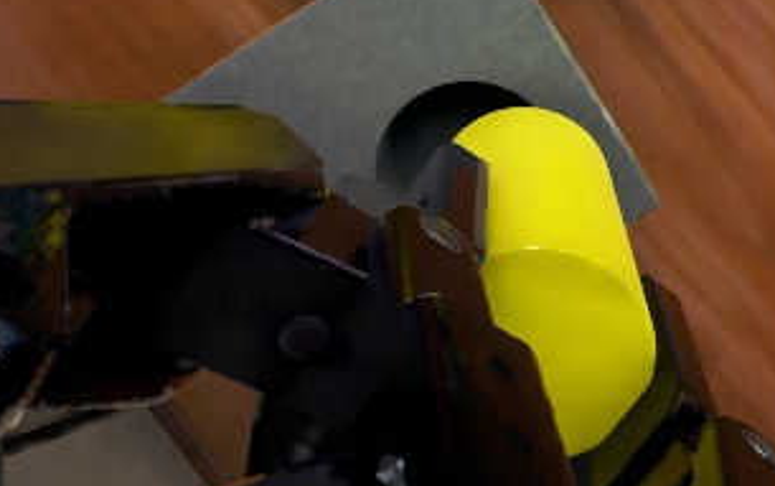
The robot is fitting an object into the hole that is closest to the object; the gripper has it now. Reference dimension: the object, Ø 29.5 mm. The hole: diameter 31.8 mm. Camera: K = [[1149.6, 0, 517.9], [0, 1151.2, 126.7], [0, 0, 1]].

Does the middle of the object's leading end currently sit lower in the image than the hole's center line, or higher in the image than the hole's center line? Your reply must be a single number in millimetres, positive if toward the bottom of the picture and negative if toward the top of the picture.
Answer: 2

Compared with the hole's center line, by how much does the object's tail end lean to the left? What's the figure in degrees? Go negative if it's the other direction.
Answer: 0.4

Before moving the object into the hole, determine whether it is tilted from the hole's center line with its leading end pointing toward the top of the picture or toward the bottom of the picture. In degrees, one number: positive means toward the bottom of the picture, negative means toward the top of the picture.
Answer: -5.0

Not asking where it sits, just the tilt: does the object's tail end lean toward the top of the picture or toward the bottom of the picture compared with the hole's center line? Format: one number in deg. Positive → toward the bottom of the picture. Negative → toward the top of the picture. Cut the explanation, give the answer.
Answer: 5.0

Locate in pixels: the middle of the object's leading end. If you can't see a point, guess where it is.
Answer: (522, 190)

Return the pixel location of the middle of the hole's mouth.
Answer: (468, 172)

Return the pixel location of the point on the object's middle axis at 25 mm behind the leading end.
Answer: (527, 249)

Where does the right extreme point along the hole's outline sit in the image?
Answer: (562, 172)

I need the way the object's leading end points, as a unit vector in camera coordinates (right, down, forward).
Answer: [-0.02, -0.30, 0.95]

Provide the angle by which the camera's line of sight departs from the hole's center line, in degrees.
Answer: 14.6

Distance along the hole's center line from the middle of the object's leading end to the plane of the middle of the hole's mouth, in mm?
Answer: Hard to tell from nearly end-on: about 0 to 8 mm. A side view would settle it.

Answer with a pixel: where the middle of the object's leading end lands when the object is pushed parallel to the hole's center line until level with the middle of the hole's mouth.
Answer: (522, 185)

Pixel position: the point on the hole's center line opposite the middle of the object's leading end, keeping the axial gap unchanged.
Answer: (468, 177)
